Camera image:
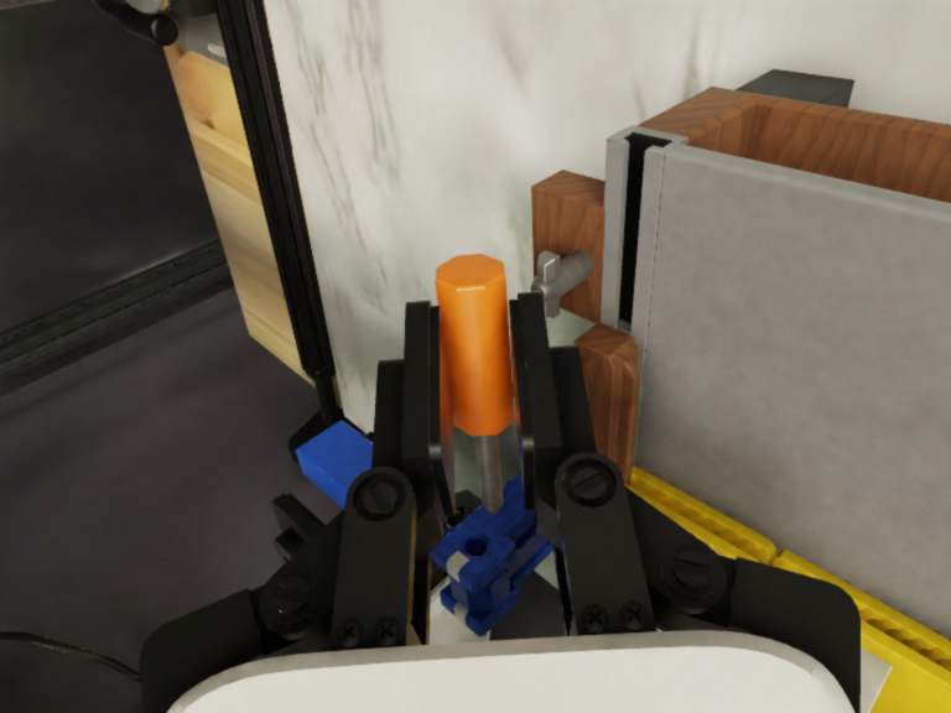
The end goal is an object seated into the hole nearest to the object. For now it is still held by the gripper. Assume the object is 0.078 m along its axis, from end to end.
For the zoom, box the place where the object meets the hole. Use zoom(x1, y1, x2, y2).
zoom(430, 420, 580, 570)
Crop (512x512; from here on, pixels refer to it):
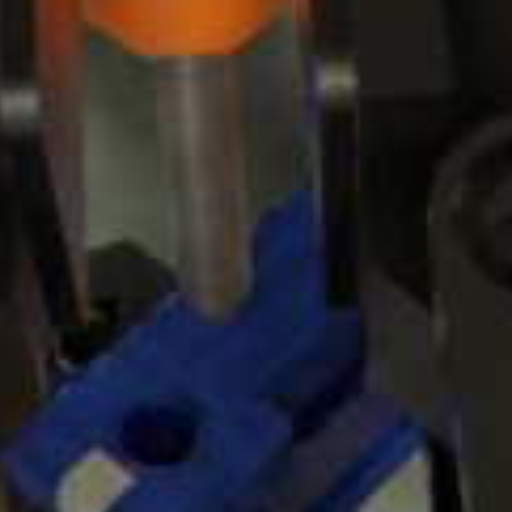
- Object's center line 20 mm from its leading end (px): (200, 140)
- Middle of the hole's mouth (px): (156, 427)

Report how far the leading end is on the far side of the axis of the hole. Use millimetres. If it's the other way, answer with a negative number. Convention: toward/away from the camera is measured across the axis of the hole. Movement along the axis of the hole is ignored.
-1.6

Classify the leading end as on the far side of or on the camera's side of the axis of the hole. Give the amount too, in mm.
1.6 mm to the camera's side
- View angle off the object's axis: 41°
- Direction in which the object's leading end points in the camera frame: [0.08, 0.80, 0.60]
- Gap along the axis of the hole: 16.5 mm

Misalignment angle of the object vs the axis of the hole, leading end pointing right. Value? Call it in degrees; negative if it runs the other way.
1
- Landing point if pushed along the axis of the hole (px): (227, 435)
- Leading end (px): (217, 311)
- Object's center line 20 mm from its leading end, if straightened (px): (203, 142)
